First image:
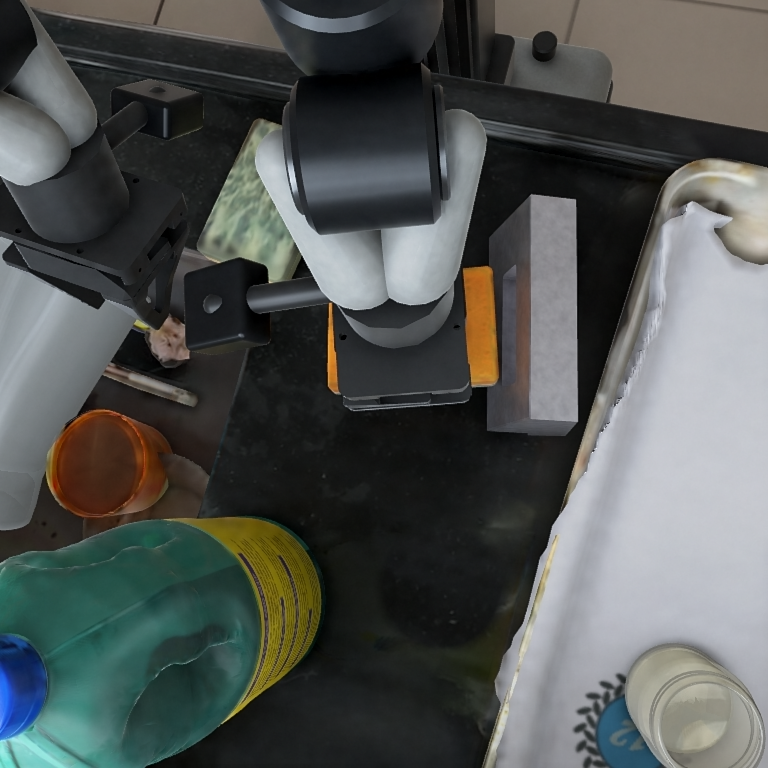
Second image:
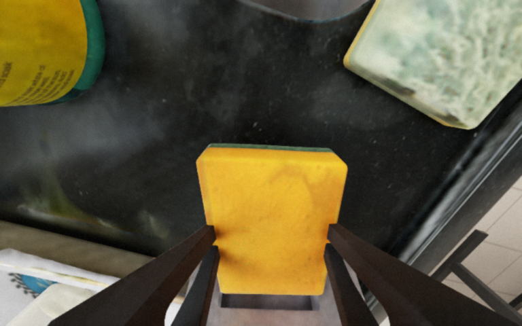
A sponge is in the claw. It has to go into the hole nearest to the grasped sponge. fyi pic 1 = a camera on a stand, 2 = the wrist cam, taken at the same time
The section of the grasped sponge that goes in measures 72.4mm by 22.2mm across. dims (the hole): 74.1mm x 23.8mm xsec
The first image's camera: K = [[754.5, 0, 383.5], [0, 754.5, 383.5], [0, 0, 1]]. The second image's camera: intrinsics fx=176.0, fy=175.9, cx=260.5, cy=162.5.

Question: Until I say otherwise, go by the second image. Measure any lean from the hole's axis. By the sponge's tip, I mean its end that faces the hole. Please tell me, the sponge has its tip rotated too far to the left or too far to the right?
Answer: Too far to the right.
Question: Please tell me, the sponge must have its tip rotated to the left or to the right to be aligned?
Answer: To the left.
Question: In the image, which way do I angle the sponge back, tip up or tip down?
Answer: Tip up
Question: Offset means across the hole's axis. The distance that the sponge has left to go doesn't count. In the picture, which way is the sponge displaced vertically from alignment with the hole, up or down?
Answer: Up
